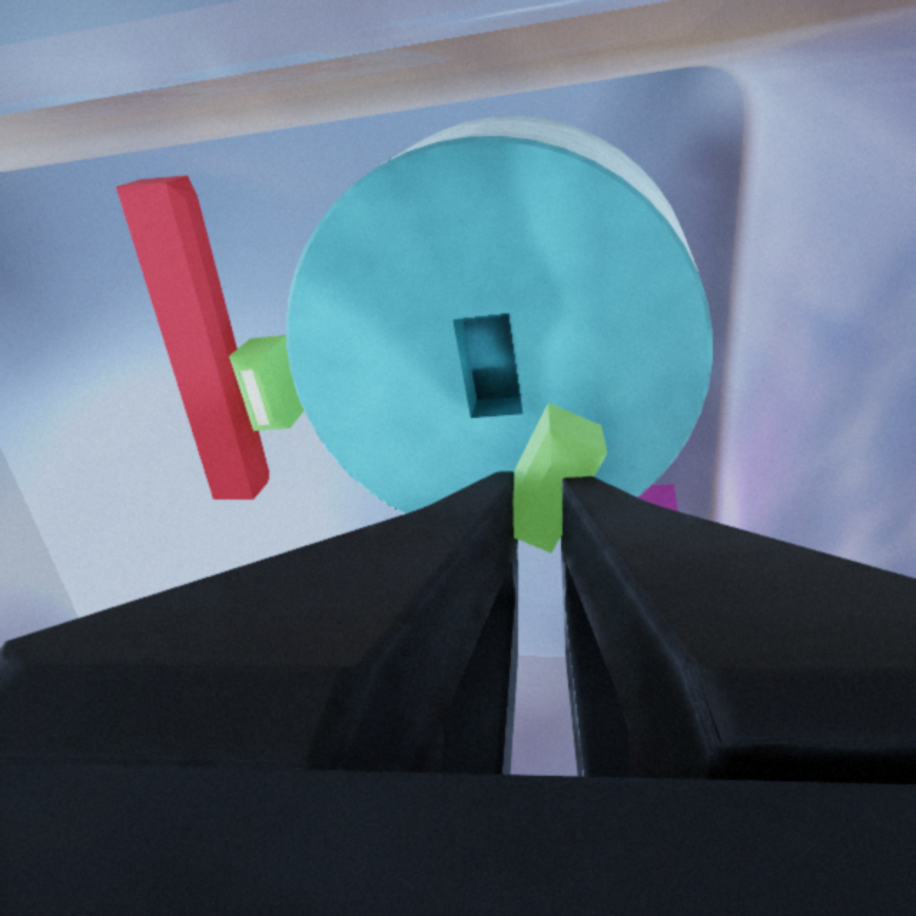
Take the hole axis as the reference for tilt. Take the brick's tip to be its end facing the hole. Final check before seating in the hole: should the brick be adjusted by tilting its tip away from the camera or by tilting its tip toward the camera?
It should be adjusted by tilting its tip 7° toward the camera.
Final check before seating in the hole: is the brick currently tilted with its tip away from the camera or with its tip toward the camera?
It is tilted with its tip 7° away from the camera.
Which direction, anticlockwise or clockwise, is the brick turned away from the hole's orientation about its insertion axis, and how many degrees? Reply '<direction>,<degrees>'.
clockwise,32
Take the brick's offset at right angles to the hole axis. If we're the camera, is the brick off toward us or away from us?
away from us
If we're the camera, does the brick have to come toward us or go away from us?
toward us
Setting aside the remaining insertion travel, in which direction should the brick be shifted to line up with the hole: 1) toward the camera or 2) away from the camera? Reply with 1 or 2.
1
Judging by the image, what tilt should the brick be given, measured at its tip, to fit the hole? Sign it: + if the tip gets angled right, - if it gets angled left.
3°
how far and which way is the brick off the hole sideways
11.8 mm right
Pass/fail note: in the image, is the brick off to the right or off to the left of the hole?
Off to the right
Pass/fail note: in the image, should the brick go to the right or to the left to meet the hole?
To the left
